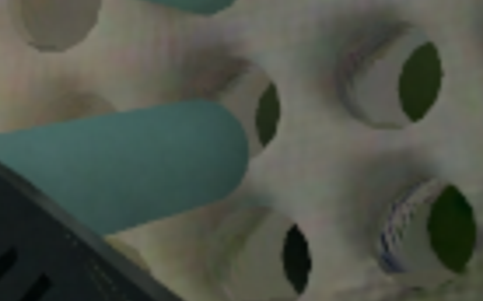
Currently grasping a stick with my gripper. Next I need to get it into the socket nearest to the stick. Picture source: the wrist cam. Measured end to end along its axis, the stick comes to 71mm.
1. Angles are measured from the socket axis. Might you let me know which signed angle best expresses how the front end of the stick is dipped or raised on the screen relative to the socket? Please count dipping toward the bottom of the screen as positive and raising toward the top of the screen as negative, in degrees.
-5.0°
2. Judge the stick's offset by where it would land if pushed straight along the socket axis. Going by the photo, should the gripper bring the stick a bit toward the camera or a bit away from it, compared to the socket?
A bit toward the camera, 2.0 mm.
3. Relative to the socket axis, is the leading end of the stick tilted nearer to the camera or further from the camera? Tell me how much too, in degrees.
4.0 degrees further
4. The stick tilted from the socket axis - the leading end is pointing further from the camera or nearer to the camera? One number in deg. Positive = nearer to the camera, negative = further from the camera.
-4.0
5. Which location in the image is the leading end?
x=198, y=151
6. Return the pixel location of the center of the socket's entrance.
x=229, y=110
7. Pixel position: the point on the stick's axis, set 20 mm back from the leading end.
x=120, y=170
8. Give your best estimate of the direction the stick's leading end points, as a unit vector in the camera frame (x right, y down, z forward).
[0.35, 0.05, 0.94]
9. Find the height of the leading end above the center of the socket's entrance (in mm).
0.7
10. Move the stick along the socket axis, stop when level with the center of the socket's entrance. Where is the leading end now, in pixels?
x=201, y=151
